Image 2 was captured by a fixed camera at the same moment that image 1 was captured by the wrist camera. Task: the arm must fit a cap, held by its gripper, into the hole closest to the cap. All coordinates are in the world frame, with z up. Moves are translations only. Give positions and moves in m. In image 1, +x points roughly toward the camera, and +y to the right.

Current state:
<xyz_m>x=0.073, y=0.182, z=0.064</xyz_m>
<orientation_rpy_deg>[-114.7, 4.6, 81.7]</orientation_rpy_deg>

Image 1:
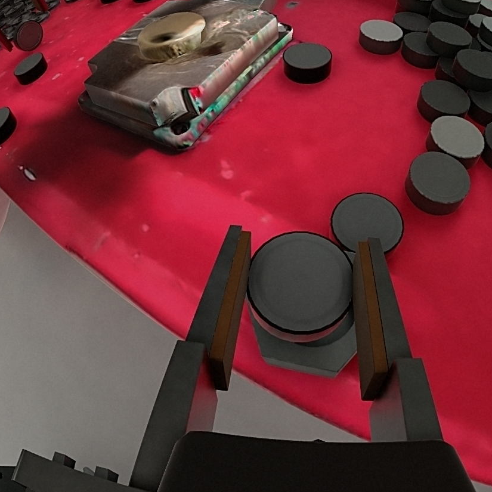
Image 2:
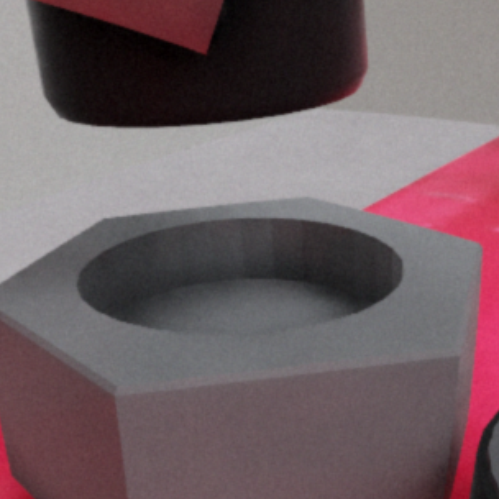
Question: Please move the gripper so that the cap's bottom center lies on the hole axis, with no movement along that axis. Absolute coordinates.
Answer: x=0.071, y=0.187, z=0.064
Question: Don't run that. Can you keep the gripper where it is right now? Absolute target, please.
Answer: x=0.073, y=0.182, z=0.064
